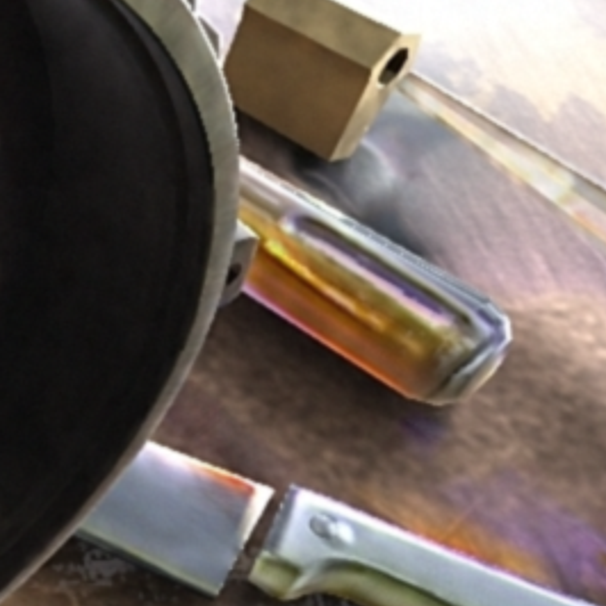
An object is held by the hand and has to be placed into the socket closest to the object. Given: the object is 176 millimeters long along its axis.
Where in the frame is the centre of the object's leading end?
(406, 80)

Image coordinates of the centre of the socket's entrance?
(392, 67)

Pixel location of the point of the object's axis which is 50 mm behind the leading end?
(557, 184)

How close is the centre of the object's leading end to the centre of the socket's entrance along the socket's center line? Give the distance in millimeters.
3.4 mm

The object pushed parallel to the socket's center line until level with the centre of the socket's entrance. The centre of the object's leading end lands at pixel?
(395, 75)

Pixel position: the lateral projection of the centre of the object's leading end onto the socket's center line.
(403, 73)

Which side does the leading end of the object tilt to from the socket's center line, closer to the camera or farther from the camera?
Farther

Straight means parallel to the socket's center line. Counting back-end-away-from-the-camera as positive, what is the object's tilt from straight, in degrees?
-8 degrees

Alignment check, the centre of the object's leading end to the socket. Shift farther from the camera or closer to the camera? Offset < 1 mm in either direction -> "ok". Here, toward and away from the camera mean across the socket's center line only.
Closer

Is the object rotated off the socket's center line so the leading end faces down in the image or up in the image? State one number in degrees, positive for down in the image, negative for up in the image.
-6

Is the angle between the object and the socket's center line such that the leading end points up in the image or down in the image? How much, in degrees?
Up, 6°

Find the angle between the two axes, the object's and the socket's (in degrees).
10°
